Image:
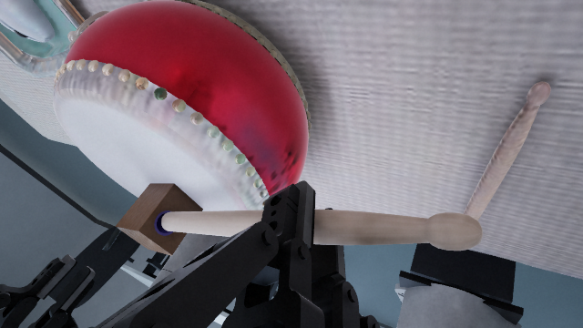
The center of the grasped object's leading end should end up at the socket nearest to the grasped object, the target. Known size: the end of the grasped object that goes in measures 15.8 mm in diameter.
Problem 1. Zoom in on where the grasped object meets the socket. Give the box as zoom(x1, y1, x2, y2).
zoom(120, 160, 220, 260)
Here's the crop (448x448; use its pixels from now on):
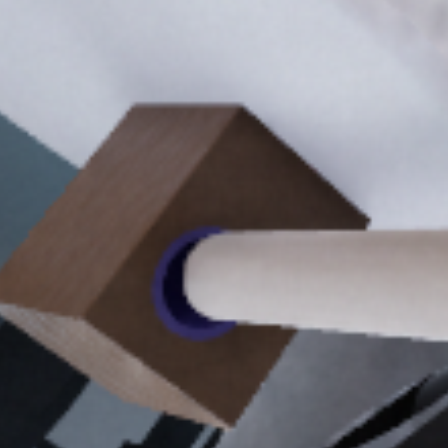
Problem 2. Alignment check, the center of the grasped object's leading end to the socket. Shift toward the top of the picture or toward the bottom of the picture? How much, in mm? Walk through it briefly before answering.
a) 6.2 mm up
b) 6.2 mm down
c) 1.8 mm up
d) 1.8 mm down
Leading end at (221, 275), socket at (205, 283)
Gap along the axis ≈ 7.1 mm
Pushed straight in, it lands at (202, 272)
Its miss has a component of 9.7 px toward the top of the picture
Scale that way ≈ 5.46 px/mm
Offset = 9.7 / 5.46 = 1.8 mm
Answer: d
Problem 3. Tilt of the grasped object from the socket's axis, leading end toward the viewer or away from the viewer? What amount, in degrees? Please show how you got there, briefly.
Leading end at (221, 275)
50 mm back along its center line: (338, 280)
If it were straight, that would be at (374, 297)
The difference has a component of 37.2 px toward the viewer
At about 5.25 px/mm, that's 37.2 / 5.25 = 7.1 mm
Its rear end leans asin(7.1 / 50) = 8° that way, so its leading end points away from the viewer
Answer: Away, 8°
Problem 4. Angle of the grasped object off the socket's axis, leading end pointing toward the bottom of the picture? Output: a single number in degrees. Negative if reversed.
2
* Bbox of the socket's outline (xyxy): [162, 237, 247, 329]
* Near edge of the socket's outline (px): (163, 277)
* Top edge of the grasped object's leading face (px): (230, 234)
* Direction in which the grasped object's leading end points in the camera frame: [-0.65, 0.11, 0.75]
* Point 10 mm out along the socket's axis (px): (232, 287)
